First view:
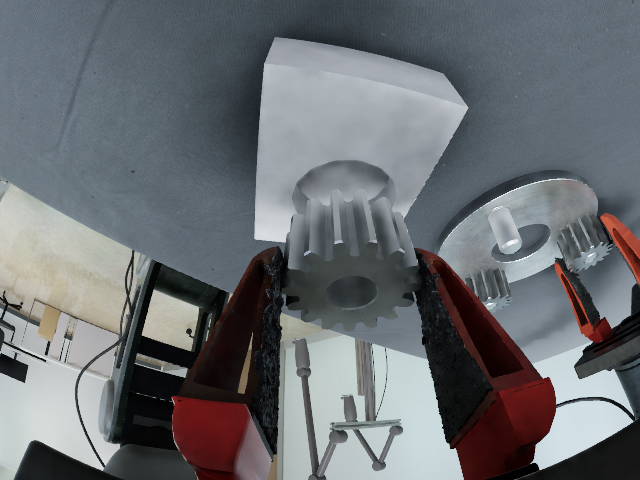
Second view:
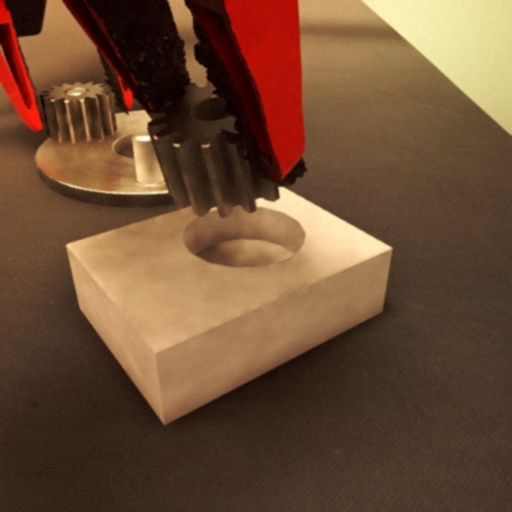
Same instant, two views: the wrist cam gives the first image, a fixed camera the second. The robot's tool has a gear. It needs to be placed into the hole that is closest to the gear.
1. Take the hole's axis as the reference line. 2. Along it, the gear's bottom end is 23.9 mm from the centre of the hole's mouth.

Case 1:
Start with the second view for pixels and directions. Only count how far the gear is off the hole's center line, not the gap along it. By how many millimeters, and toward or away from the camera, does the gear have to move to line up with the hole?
4.8 mm away from the camera.

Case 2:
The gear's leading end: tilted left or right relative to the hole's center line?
Right

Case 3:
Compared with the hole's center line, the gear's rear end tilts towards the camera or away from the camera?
Towards

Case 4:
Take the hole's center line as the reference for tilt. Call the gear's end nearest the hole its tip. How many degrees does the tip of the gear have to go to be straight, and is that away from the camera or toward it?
10.1°, toward the camera

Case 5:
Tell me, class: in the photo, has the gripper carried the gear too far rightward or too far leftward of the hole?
It has carried it too far leftward.
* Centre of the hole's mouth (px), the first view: [344, 199]
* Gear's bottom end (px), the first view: [346, 238]
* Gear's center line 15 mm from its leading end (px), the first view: [349, 269]
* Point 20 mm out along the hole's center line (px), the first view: [347, 239]
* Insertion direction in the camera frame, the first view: [-0.01, -0.82, 0.57]
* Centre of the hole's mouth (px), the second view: [244, 233]
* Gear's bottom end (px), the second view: [232, 177]
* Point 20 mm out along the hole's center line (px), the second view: [243, 182]
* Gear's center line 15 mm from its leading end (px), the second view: [223, 136]
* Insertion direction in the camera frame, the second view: [0.00, 0.85, 0.53]
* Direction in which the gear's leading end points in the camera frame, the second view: [0.16, 0.73, 0.67]
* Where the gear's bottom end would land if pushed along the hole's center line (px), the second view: [234, 240]
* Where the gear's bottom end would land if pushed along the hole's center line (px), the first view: [343, 190]

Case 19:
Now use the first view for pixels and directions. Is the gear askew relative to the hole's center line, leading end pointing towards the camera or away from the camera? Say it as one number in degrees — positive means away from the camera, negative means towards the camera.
13.9

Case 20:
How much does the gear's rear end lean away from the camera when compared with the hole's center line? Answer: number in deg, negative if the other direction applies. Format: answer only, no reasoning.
-13.9
